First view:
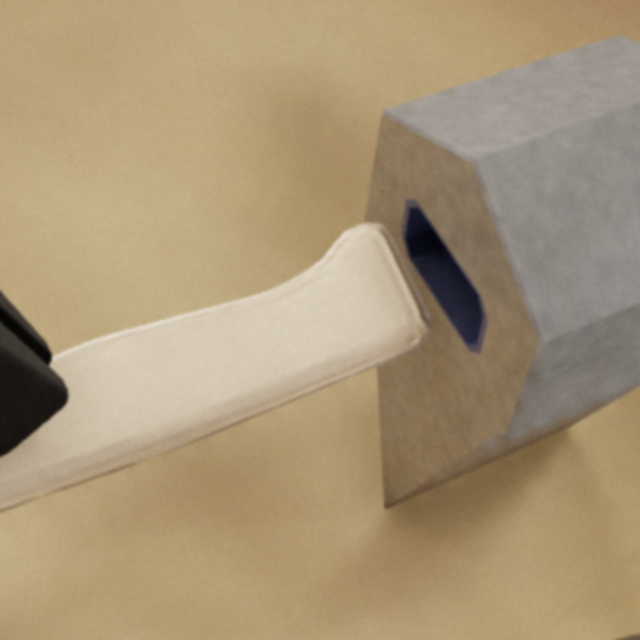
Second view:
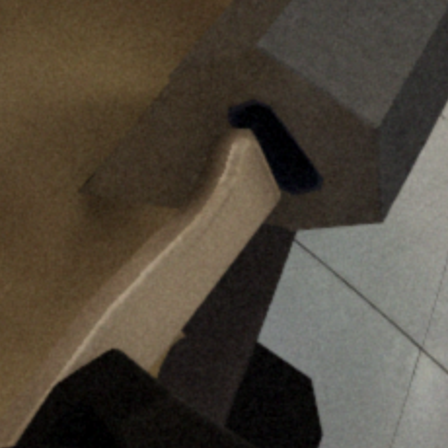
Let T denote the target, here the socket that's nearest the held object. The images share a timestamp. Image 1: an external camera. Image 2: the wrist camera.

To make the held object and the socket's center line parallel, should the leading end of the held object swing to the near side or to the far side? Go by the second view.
far side

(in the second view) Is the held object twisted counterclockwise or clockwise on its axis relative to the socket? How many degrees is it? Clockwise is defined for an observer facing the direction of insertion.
clockwise, 17 degrees

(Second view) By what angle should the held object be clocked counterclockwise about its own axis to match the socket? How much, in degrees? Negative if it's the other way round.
17

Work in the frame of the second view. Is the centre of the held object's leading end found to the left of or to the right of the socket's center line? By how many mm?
left, 2 mm

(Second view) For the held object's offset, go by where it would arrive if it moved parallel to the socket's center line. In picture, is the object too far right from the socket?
No

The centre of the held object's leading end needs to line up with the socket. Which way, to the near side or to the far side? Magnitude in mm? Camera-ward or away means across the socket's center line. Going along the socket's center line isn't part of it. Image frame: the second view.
0 mm

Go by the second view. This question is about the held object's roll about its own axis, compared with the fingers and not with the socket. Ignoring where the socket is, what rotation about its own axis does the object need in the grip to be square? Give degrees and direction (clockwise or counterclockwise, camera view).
15° counterclockwise
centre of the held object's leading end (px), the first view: [407, 281]
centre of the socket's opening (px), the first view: [442, 275]
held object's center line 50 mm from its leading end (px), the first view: [106, 395]
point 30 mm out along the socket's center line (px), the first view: [272, 340]
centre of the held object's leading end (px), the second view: [256, 159]
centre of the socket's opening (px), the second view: [275, 149]
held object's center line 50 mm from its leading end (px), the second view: [113, 334]
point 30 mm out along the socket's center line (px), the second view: [206, 248]
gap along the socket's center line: 5 mm
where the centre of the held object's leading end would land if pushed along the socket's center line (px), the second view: [267, 143]
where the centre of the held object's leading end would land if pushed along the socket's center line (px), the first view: [436, 270]

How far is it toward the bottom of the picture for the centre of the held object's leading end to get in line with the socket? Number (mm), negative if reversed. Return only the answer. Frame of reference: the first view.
1
